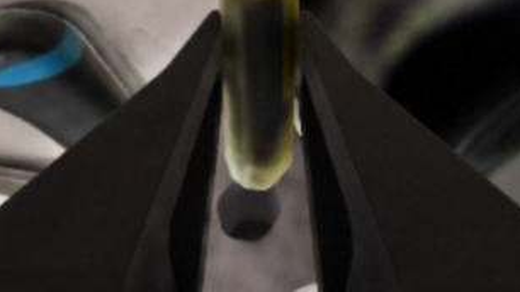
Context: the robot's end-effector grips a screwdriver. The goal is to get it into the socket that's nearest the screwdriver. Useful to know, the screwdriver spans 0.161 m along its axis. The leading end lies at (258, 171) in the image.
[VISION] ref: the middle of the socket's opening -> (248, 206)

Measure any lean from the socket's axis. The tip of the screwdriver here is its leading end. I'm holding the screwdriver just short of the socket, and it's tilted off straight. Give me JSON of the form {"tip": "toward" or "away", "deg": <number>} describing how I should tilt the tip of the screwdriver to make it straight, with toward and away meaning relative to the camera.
{"tip": "away", "deg": 8.0}
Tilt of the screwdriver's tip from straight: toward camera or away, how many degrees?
Toward, 8.0°
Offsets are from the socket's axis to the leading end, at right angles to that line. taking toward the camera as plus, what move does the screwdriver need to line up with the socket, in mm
-10.6 mm
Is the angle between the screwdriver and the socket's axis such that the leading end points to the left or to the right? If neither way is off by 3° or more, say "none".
none
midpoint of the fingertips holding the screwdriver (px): (260, 27)
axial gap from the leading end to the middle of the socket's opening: 3.98 cm
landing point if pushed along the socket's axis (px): (260, 237)
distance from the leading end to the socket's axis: 1.12 cm
